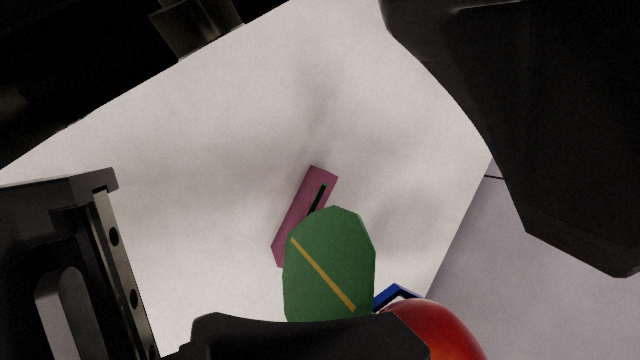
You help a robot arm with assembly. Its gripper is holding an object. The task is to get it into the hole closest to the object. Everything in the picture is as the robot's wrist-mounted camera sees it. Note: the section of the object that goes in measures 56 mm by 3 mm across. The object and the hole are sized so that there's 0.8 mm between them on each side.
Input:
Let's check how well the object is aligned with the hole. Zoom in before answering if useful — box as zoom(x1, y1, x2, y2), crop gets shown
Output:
zoom(160, 100, 420, 360)
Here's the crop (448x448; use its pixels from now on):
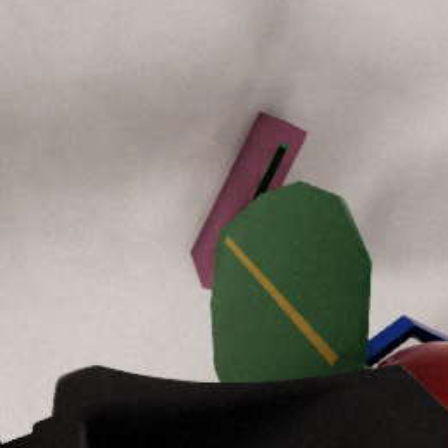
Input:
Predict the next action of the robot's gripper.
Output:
Swing the object's rear end 5° to the left, pivoting on its leading end. Shift the object 18.2 mm to the right and 14.3 mm toward the top of the picture. Then guide it straight in.
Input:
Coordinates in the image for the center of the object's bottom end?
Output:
[221, 231]
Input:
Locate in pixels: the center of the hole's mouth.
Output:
[257, 199]
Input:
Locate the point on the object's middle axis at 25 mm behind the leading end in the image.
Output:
[238, 249]
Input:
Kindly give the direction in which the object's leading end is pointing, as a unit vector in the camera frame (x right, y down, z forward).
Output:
[-0.39, -0.13, 0.91]
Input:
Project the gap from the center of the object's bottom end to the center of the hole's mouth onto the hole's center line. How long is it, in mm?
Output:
0.3 mm
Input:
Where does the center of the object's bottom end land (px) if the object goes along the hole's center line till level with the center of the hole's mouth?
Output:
[221, 231]
